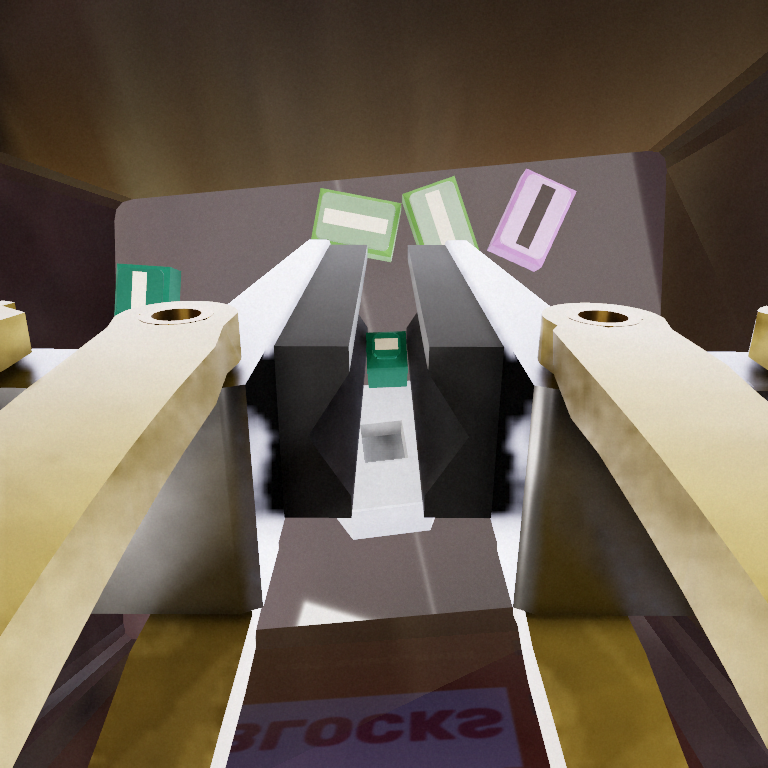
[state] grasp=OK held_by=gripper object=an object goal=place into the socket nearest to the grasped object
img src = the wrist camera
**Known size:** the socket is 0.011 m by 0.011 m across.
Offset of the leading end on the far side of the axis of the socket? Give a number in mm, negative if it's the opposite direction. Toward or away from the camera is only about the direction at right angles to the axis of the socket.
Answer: -2
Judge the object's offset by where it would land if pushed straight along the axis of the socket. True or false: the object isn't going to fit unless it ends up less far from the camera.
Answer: False
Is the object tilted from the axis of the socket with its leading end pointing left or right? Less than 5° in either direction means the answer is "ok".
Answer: ok
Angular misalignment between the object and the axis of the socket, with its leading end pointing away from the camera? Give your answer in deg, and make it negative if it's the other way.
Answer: 10
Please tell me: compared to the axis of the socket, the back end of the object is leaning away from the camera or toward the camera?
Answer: toward
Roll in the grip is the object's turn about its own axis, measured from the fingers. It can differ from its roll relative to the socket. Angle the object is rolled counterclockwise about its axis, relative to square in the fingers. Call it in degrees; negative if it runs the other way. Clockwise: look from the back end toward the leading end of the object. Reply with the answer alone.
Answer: 3
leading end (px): [386, 370]
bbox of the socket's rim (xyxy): [360, 420, 408, 462]
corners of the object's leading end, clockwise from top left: [367, 354], [404, 352], [406, 386], [368, 388]
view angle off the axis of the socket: 28°
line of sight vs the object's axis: 25°
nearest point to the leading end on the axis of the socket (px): [385, 363]
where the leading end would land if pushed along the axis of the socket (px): [385, 447]
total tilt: 10°
